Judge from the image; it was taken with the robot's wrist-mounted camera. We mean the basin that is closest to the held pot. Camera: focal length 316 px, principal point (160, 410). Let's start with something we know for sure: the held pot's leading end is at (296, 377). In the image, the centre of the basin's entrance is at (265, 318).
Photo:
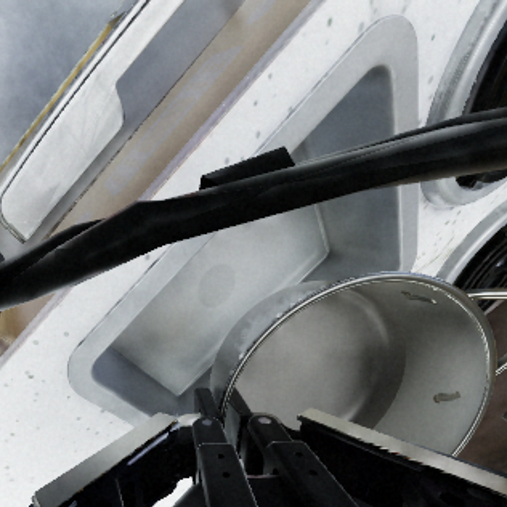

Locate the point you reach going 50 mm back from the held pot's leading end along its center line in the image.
(339, 412)
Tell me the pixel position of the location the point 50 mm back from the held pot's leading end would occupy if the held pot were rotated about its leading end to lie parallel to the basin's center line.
(359, 429)
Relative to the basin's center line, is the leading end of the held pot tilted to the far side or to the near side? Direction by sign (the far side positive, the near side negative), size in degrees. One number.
26.6
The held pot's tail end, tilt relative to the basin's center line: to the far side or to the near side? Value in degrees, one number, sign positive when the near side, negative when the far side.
26.6
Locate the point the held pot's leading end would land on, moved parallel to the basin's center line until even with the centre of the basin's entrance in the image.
(249, 339)
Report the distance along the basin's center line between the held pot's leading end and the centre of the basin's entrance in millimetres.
51 mm
